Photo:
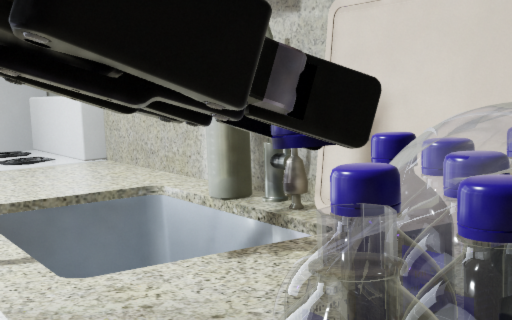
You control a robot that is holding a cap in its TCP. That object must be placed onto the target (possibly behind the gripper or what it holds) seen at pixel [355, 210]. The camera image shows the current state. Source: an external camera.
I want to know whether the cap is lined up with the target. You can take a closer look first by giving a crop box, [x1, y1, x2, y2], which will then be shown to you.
[190, 60, 450, 320]
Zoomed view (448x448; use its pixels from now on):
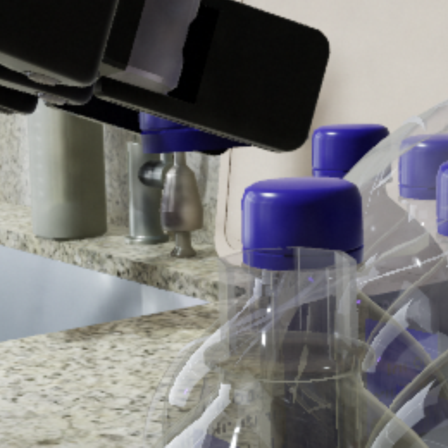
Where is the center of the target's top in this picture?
(285, 259)
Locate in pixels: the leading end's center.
(225, 145)
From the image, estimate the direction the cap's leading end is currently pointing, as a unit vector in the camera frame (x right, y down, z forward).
[0.09, 0.99, 0.05]
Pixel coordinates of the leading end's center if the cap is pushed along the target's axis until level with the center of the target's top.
(229, 259)
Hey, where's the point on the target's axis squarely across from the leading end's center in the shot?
(282, 143)
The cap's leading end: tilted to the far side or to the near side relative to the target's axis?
near side
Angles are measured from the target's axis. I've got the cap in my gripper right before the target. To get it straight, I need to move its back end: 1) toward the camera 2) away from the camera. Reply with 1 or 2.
1
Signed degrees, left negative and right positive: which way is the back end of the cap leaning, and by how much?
-3°
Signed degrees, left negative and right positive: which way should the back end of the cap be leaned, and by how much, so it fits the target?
+3°
